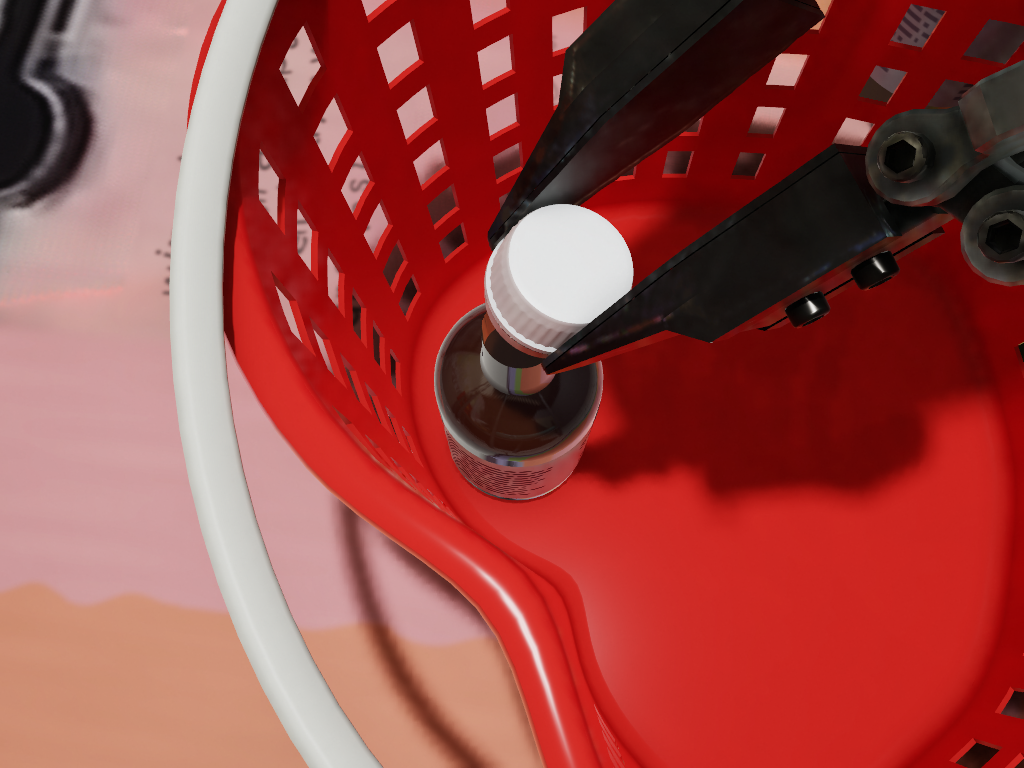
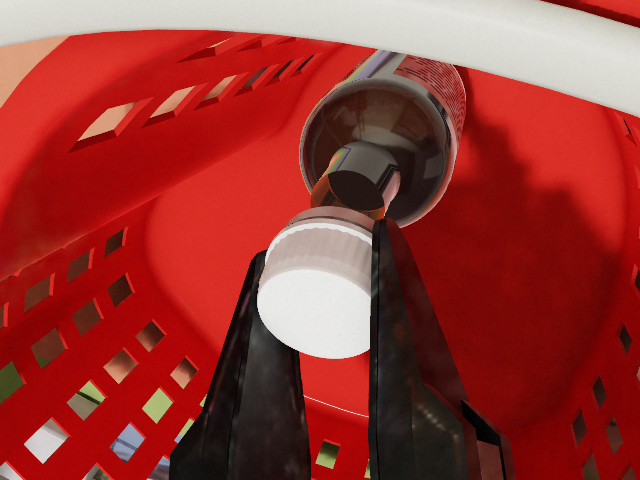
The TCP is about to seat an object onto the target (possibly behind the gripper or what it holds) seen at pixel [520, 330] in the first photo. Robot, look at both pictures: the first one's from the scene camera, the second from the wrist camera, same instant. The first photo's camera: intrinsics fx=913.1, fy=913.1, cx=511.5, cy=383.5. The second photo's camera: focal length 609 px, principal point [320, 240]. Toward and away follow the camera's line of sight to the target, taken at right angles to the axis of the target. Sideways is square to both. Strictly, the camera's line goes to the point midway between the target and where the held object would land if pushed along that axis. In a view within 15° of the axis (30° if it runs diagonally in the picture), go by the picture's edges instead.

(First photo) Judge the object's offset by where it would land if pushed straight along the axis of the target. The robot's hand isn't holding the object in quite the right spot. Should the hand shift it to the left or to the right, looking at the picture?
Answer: It should shift it to the left.

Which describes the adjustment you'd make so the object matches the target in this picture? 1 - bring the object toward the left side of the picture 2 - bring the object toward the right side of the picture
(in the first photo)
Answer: 1

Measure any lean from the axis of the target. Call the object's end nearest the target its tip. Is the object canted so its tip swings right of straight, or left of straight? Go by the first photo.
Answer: Left

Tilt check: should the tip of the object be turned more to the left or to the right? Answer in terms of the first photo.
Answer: right

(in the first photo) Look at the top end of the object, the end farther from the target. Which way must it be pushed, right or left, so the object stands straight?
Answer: Left

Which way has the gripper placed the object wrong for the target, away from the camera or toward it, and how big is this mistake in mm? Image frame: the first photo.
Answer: Away from the camera, 1.4 mm.

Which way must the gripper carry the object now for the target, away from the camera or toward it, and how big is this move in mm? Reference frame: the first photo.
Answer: Toward the camera, 1.4 mm.

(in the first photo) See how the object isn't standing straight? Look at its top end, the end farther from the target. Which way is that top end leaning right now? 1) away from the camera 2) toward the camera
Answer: 1

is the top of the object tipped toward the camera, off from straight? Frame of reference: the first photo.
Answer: no

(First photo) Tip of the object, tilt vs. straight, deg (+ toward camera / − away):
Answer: 2.2°
